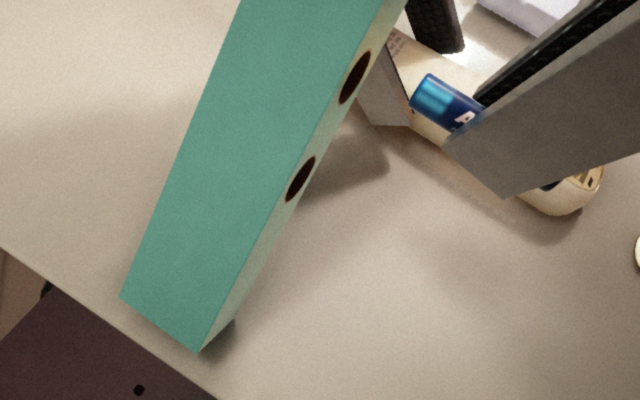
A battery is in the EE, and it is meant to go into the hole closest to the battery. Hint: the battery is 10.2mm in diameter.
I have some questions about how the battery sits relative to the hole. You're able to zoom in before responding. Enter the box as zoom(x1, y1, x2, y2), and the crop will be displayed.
zoom(320, 0, 520, 200)
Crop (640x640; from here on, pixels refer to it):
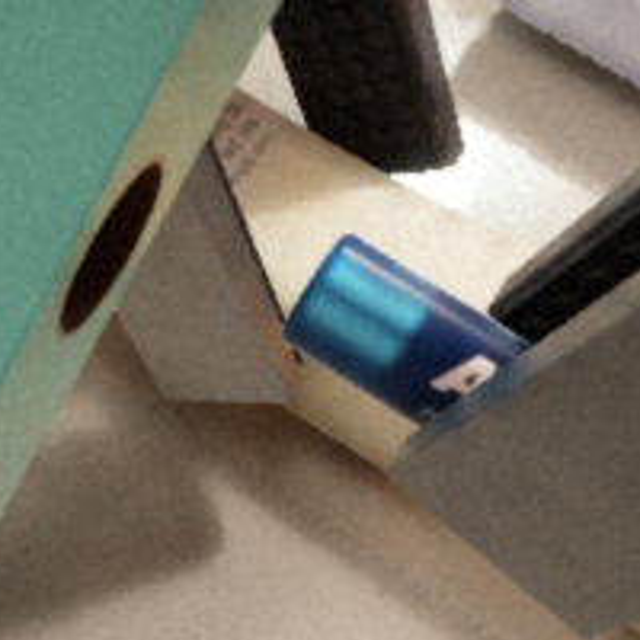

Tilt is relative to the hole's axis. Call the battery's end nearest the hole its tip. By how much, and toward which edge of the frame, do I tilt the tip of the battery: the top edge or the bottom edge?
1.8° toward the bottom edge

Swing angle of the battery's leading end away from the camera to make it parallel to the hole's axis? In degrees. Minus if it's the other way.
2.1
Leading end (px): (310, 283)
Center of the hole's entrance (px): (111, 250)
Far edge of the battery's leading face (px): (312, 286)
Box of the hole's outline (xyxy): [61, 163, 162, 333]
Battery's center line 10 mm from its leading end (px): (411, 347)
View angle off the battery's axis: 86.8 degrees
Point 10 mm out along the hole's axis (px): (211, 308)
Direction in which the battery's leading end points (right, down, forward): [-0.83, -0.55, 0.10]
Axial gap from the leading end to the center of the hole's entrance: 15.8 mm
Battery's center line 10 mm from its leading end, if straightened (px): (414, 343)
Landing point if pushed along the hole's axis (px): (150, 191)
